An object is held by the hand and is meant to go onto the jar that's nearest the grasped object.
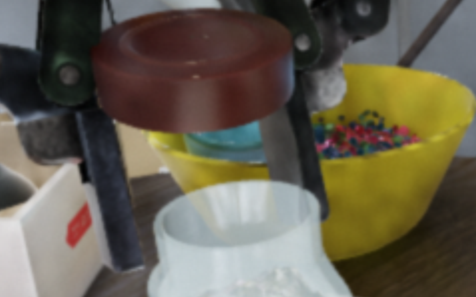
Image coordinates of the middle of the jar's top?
(237, 212)
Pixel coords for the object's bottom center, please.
(197, 89)
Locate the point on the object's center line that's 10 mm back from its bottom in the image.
(194, 48)
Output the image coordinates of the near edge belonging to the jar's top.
(243, 250)
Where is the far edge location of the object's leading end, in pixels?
(195, 54)
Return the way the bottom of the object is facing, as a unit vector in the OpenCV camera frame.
[-0.01, 0.86, 0.51]
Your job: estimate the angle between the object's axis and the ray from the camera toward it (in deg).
66 deg
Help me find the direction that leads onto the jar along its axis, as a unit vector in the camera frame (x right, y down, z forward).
[0.06, 0.93, 0.37]
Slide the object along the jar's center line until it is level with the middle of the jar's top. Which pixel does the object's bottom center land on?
(212, 199)
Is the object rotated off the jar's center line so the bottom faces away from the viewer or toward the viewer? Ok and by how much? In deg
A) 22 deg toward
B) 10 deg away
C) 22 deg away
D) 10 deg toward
B
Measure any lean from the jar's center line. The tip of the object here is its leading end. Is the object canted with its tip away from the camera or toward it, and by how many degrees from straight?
Tip away from the camera, 10°
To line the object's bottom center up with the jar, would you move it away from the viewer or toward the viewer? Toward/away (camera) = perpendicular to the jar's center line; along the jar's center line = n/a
Toward
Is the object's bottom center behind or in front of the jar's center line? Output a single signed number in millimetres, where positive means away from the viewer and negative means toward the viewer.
9.5
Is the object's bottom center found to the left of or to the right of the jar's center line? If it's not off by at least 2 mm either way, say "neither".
Left
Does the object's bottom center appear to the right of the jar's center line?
No
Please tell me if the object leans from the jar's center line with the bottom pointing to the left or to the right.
Left
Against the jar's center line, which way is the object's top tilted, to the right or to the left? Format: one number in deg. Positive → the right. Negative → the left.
2
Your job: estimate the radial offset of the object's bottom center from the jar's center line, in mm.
10.9 mm
